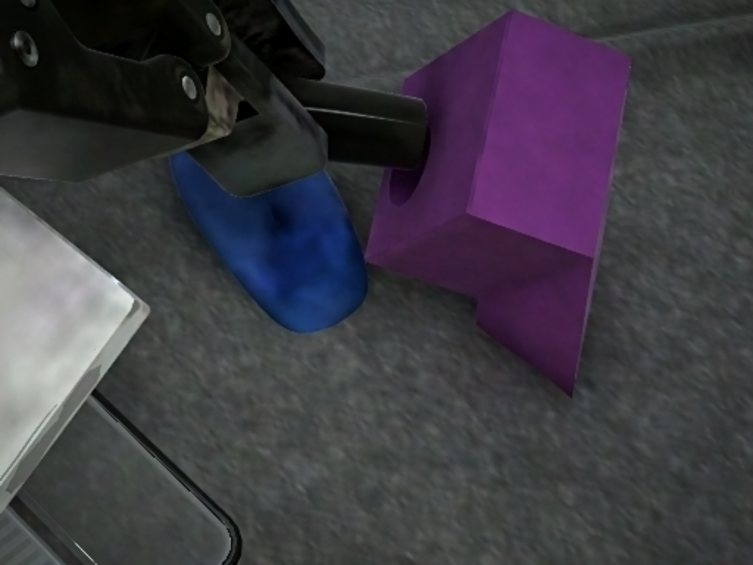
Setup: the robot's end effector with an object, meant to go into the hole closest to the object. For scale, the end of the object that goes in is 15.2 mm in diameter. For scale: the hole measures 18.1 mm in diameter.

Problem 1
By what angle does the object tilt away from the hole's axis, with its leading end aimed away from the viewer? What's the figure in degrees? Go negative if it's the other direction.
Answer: -5
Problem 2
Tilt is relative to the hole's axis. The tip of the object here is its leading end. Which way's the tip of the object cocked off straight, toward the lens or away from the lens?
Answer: Toward
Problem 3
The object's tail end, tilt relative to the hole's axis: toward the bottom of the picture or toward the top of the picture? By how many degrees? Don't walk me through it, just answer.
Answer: Down, 11°
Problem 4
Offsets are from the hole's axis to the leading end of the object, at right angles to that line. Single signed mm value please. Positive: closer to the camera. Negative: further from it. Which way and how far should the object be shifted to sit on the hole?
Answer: -2.5
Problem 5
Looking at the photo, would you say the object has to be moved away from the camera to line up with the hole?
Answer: Yes
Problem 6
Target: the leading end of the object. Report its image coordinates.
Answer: (417, 134)
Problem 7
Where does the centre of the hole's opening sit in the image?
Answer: (409, 164)
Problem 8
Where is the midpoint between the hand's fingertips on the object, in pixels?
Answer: (281, 123)
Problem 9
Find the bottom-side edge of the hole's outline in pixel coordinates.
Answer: (394, 206)
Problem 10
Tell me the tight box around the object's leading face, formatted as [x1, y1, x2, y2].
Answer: [407, 98, 427, 170]
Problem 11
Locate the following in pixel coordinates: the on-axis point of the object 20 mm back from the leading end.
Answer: (318, 120)
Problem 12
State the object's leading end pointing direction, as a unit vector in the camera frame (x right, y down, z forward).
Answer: [0.97, 0.12, 0.23]
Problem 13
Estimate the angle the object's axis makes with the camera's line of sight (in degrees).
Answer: 76°
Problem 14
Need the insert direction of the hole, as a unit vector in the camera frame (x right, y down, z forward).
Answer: [0.89, 0.30, 0.34]
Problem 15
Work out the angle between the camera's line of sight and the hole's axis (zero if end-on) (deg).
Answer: 70°
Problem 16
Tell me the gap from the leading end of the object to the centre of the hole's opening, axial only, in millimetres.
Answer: 1.5 mm
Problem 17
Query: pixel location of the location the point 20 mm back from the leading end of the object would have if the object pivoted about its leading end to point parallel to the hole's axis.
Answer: (325, 101)
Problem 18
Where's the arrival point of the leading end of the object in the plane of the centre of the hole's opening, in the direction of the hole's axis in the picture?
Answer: (424, 137)
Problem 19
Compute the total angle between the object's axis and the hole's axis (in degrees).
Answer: 13°
